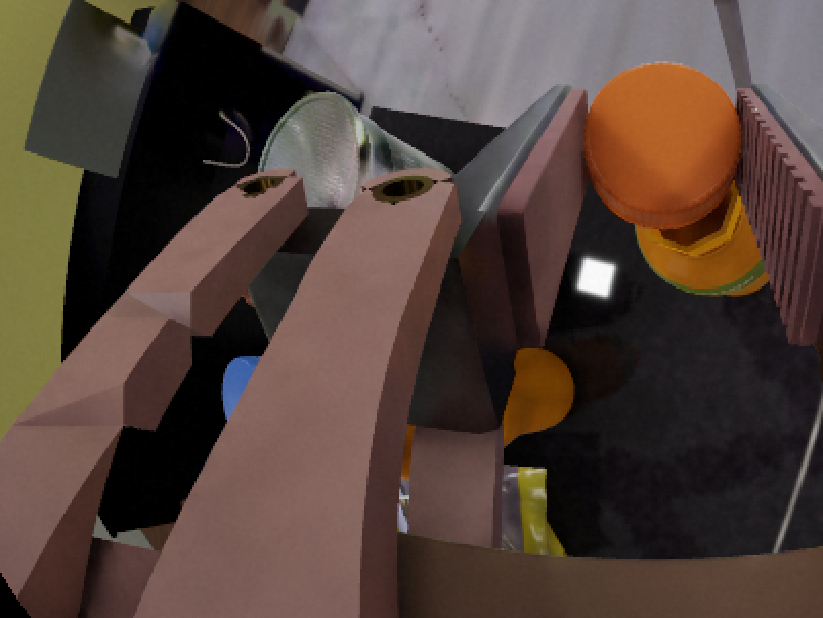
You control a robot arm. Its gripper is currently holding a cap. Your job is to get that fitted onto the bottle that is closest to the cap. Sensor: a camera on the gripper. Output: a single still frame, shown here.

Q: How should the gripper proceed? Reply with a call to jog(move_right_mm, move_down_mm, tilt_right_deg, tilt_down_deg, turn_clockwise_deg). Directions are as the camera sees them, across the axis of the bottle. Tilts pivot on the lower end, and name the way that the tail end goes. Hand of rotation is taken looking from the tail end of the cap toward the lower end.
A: jog(1.6, 6.1, -13, -1, 0)
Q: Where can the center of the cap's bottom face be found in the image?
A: (662, 156)
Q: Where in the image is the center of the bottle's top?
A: (684, 198)
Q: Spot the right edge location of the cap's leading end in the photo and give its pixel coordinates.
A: (735, 155)
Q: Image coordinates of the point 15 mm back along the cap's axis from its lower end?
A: (662, 136)
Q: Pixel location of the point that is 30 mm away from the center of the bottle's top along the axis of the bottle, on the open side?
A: (656, 169)
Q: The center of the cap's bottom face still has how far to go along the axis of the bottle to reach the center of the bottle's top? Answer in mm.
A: Hard to tell when looking along the axis: about 15 to 29 mm. A look from the side would help.
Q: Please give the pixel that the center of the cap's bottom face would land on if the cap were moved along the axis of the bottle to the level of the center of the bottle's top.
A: (677, 174)
